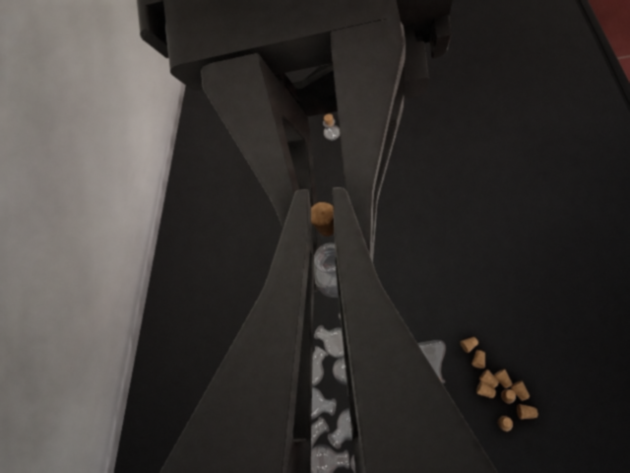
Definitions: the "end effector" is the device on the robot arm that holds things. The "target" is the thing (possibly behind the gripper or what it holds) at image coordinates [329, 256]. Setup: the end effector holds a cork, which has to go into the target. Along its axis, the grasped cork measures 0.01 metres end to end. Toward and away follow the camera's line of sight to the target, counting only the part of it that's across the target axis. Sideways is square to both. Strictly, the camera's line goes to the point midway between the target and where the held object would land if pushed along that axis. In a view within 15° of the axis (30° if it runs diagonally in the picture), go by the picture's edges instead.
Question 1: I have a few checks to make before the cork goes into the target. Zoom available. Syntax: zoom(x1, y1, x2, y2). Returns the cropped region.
zoom(290, 200, 390, 300)
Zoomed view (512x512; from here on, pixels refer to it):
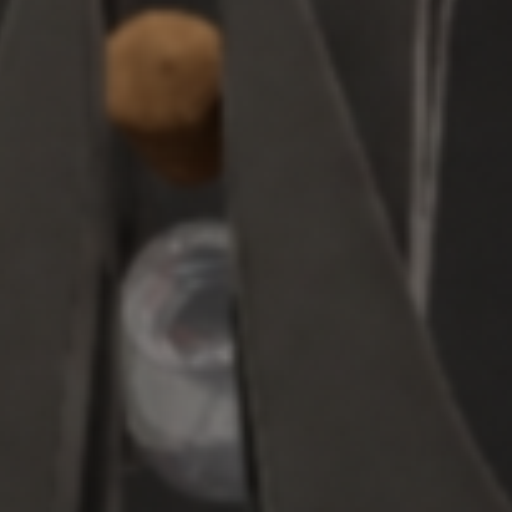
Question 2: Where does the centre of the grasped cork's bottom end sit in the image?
(194, 152)
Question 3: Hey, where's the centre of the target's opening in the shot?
(199, 292)
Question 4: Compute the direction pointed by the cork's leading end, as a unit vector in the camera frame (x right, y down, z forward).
[0.23, 0.45, 0.86]
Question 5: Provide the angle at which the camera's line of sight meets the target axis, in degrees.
27
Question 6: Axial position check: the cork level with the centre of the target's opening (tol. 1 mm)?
No
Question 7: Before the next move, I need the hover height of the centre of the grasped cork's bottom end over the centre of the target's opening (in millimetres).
12.6
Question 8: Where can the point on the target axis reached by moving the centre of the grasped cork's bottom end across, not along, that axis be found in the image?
(154, 203)
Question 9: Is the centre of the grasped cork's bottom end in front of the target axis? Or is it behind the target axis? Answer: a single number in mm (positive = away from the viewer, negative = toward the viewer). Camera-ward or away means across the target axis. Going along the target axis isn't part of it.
2.0
